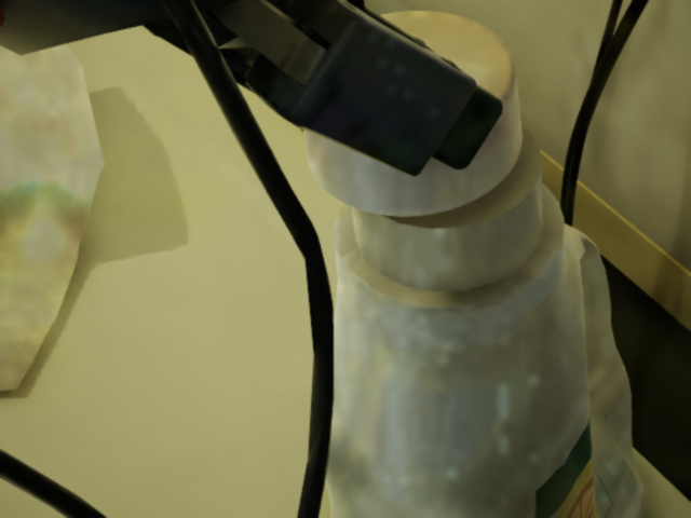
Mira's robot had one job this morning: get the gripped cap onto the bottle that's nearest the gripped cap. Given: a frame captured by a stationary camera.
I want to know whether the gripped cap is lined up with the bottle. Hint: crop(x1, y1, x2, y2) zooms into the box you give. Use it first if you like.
crop(220, 0, 640, 420)
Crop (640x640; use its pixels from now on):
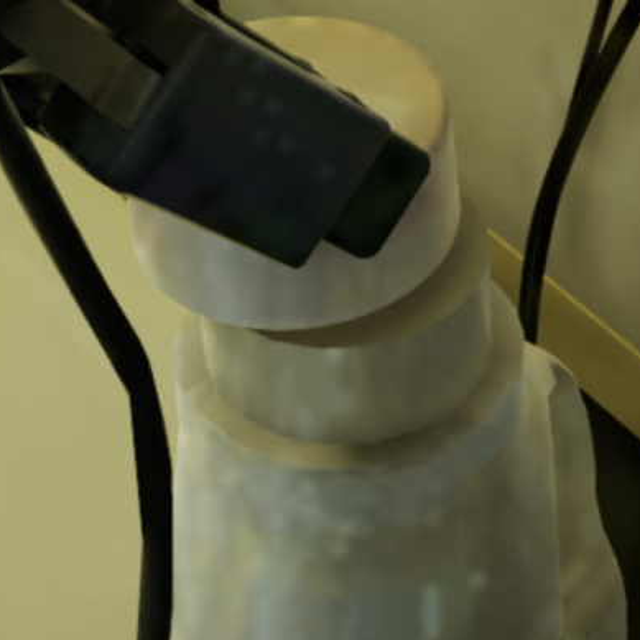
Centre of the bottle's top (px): (340, 248)
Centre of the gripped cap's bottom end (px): (295, 223)
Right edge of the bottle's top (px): (489, 237)
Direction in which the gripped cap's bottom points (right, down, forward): [0.11, 0.72, 0.68]
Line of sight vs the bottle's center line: 49.7 degrees
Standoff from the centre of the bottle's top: 3.3 mm
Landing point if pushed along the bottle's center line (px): (296, 237)

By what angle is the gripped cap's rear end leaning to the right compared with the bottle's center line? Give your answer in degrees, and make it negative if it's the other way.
-1.3

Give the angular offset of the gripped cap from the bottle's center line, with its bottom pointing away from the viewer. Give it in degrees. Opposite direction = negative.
+0.2

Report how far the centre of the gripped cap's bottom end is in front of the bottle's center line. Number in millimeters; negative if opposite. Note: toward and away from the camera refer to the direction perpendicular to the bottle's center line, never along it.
-4.2

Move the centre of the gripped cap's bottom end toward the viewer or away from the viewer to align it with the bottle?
Toward
